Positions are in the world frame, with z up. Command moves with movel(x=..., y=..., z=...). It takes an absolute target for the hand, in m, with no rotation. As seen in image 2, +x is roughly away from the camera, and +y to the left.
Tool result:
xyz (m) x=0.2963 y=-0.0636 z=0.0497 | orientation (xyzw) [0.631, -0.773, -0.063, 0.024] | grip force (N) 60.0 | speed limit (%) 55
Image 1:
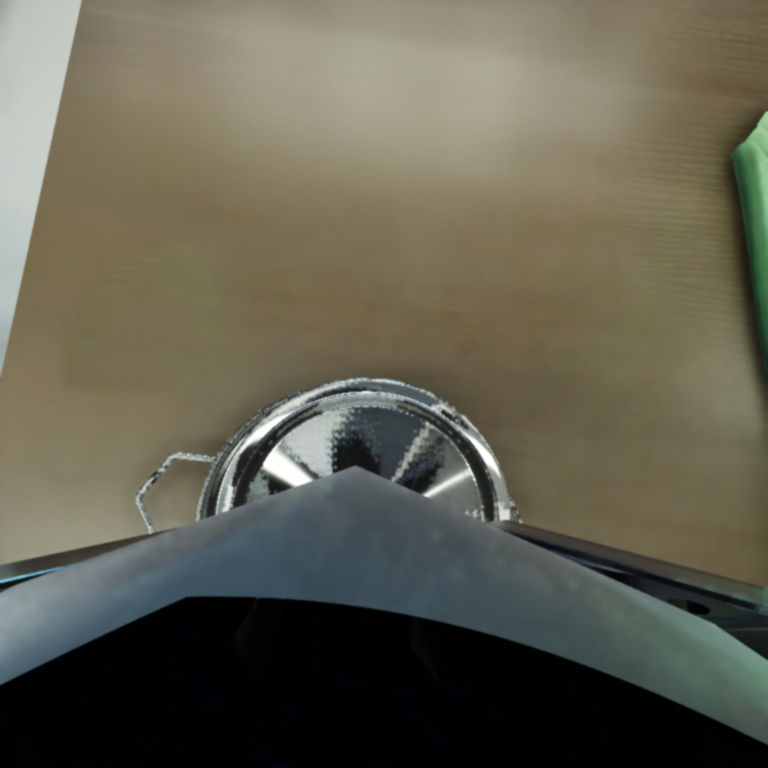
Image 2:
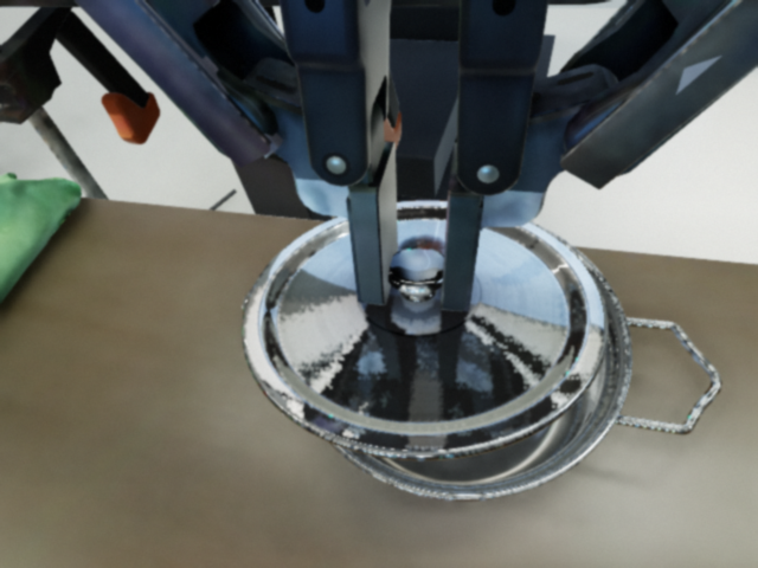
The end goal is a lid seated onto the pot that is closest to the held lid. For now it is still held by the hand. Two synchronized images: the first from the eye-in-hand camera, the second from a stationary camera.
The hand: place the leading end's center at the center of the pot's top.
movel(x=0.2953, y=-0.0733, z=0.0371)
